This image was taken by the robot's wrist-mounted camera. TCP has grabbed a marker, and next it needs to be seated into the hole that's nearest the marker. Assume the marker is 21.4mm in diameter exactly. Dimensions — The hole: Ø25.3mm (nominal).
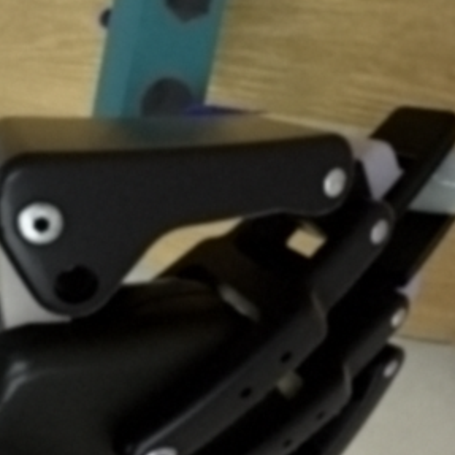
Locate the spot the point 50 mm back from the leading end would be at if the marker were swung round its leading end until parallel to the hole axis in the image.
x=255, y=159
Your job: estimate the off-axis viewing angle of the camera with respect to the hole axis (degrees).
28.0 deg
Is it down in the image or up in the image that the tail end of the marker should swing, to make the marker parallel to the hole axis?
down
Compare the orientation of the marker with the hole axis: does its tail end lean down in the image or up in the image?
up
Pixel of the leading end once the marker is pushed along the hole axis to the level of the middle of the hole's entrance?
x=191, y=120
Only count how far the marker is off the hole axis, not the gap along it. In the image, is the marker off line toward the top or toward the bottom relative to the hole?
Toward the bottom
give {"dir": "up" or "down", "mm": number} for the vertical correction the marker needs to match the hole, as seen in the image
{"dir": "up", "mm": 8.6}
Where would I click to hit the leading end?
x=192, y=121
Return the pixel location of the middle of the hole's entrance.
x=167, y=105
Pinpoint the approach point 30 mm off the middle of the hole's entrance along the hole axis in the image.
x=198, y=124
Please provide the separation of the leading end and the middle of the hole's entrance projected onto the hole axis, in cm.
0.17 cm
